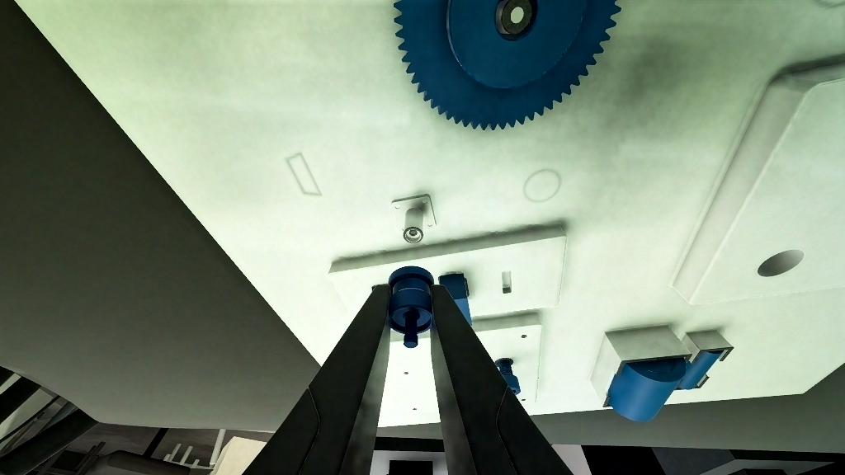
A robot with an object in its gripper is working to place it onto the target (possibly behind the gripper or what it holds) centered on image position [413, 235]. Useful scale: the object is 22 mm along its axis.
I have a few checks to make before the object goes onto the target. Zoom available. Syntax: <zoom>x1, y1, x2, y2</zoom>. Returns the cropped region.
<zoom>330, 200, 550, 420</zoom>
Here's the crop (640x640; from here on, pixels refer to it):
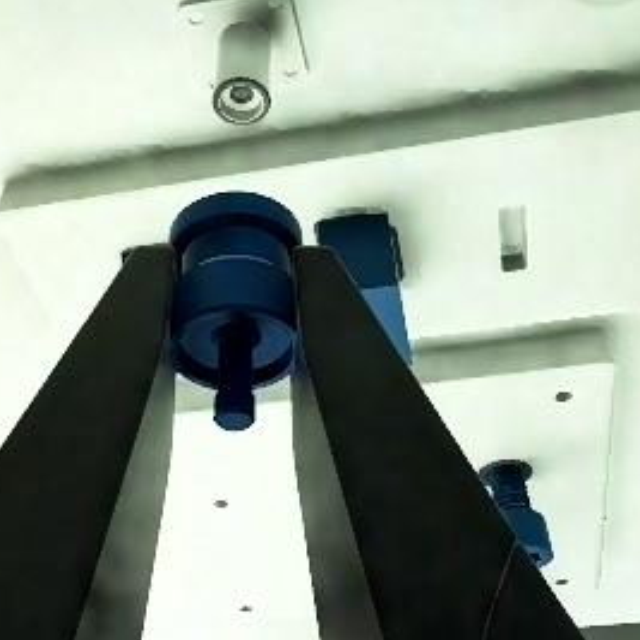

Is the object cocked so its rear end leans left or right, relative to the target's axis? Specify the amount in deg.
1° right

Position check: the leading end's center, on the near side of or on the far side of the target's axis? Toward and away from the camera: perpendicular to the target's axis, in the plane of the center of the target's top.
near side

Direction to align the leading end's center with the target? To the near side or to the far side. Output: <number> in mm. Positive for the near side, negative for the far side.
-3.4
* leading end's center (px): (235, 236)
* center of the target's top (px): (241, 103)
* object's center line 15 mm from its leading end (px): (234, 351)
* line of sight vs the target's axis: 37°
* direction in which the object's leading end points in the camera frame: [-0.02, -0.61, 0.79]
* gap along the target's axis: 29.0 mm
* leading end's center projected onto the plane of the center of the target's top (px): (243, 84)
